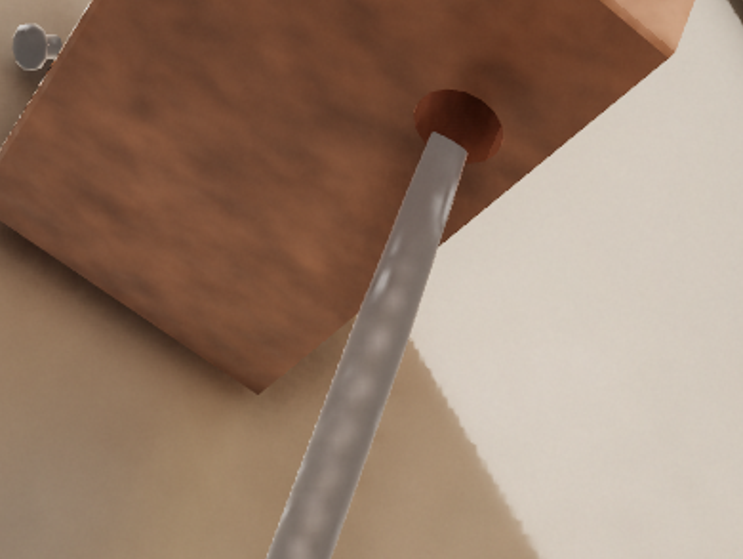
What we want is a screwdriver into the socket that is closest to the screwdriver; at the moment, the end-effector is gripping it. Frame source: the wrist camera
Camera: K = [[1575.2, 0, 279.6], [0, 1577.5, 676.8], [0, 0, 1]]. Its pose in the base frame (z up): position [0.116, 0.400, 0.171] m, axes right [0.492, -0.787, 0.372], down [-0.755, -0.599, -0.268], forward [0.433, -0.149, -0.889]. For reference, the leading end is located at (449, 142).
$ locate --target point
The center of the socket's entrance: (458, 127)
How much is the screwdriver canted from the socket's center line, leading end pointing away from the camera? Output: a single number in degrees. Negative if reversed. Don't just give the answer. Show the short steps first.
If it were straight, the screwdriver would be seen about 47° from end-on
It's seen about 47° from end-on
Its back end leans 47 - 47 = 0°
=> 0
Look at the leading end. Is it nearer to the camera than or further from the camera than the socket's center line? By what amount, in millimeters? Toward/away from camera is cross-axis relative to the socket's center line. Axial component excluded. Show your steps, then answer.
Leading end at (449, 142), socket at (458, 127)
Gap along the axis ≈ 2.2 mm
Pushed straight in, it lands at (457, 126)
Its miss has a component of 0.1 px nearer to the camera
Scale that way ≈ 7.76 px/mm
Offset = 0.1 / 7.76 = 0.0 mm
=> 0.0 mm
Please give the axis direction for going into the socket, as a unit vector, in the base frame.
[0.99, 0.16, 0.00]
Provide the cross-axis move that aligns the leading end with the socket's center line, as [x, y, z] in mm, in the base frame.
[0.0, -0.1, 0.0]
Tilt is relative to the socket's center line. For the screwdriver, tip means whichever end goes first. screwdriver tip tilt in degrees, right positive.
-3
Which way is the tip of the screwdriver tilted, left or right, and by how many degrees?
Left, 3 degrees
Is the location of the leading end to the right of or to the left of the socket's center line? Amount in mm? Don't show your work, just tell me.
left, 0.1 mm
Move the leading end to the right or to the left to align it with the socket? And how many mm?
right, 0.1 mm
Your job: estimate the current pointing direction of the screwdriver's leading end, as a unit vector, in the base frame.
[0.98, 0.22, 0.00]
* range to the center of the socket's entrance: 16.0 cm
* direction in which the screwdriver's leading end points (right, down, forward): [0.31, -0.87, 0.39]
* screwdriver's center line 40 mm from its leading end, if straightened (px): (300, 477)
